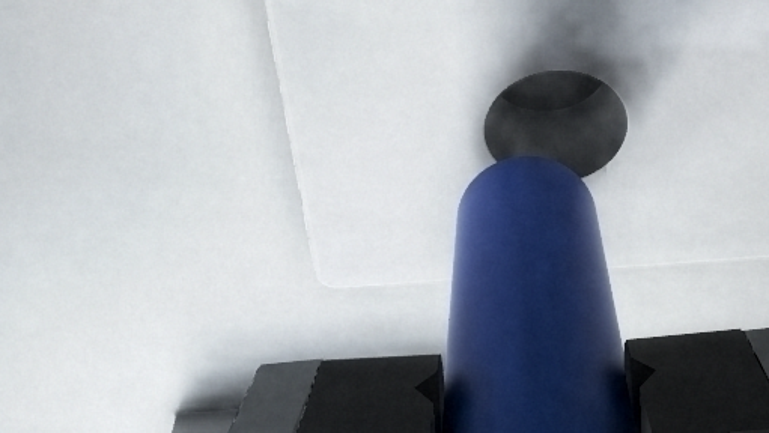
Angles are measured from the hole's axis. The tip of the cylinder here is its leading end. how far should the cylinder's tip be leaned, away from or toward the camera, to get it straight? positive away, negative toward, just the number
-17°
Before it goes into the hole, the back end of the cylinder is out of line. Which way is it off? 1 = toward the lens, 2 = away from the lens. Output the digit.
1
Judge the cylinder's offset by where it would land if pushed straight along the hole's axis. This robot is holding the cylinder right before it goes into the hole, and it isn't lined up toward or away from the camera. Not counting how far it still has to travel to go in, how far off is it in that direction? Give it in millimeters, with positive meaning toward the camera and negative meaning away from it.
-7 mm
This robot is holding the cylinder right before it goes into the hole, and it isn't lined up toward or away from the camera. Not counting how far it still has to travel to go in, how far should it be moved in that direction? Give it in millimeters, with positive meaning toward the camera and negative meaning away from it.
+7 mm
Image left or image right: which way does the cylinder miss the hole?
Image left
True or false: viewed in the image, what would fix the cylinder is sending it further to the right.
True
